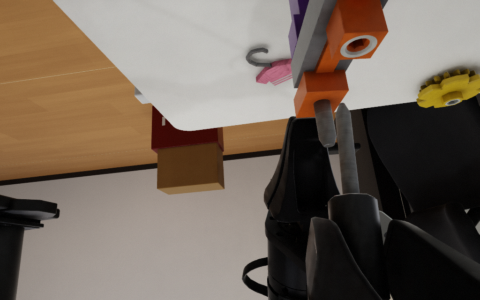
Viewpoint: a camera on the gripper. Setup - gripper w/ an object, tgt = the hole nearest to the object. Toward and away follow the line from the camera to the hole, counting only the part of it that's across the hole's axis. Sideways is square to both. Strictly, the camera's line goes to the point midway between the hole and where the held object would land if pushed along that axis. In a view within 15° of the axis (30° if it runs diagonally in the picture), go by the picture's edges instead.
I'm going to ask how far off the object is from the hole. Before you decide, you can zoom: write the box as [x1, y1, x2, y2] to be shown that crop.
[290, 0, 470, 180]
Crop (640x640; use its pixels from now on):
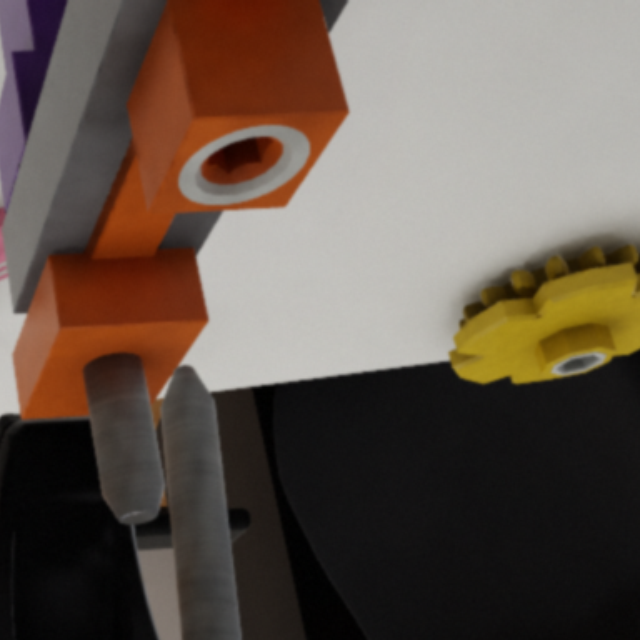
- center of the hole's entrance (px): [243, 167]
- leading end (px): [183, 368]
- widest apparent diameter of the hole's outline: 92 px
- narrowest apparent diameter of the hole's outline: 46 px
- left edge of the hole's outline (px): [198, 180]
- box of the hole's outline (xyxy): [199, 139, 287, 192]
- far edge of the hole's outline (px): [246, 190]
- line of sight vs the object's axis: 60 deg
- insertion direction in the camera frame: [-0.07, -0.94, 0.32]
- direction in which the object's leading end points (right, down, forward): [0.03, -0.93, 0.38]
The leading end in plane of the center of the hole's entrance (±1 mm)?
no
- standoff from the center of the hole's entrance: 24 mm
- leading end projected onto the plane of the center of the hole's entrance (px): [150, 197]
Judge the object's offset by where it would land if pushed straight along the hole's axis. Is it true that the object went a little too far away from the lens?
Yes
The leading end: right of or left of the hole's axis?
left
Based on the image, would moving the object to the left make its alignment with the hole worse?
Yes
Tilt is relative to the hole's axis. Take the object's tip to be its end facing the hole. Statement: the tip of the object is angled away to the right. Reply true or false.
true
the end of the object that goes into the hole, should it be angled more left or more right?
left
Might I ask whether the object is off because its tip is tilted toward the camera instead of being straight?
No
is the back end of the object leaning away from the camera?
no
